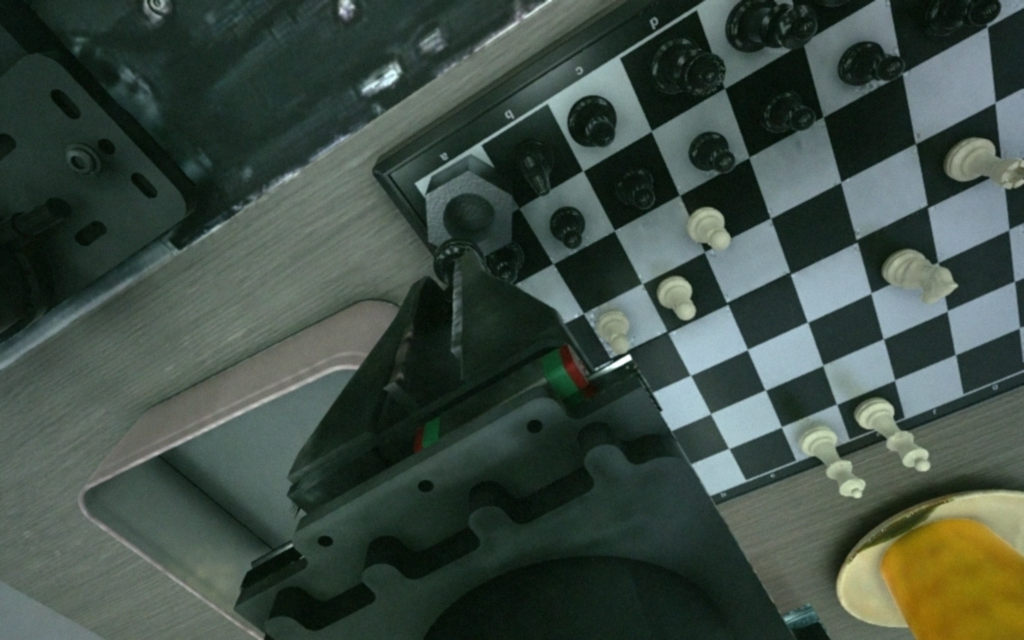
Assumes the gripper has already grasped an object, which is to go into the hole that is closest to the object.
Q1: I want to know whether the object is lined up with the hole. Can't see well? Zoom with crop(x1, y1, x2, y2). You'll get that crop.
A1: crop(410, 140, 560, 290)
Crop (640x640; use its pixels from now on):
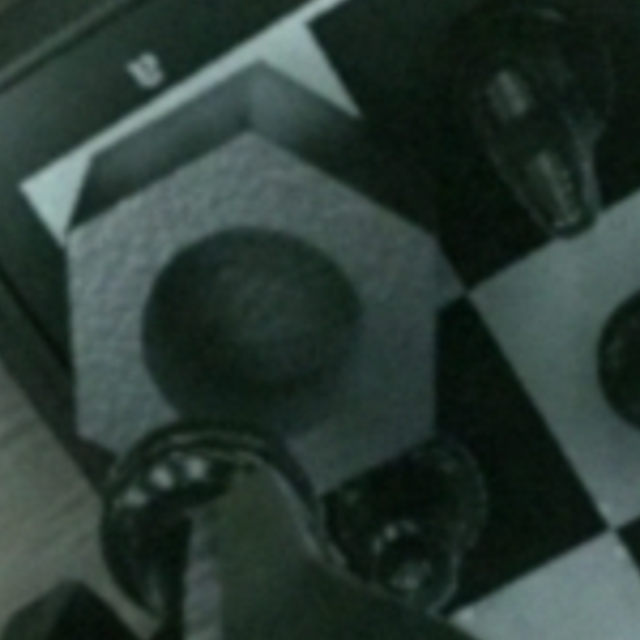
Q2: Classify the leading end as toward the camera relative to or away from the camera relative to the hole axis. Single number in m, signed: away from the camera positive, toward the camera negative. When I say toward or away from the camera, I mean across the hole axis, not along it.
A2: +0.0018
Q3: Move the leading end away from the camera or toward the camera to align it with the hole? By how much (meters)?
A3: Toward, 0.0018 m
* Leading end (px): (211, 505)
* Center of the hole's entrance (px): (253, 338)
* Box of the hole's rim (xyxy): [139, 226, 367, 443]
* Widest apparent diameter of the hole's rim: 229 px
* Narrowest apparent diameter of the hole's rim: 215 px
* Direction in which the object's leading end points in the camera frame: [-0.08, -0.63, 0.77]
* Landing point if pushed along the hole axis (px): (231, 353)
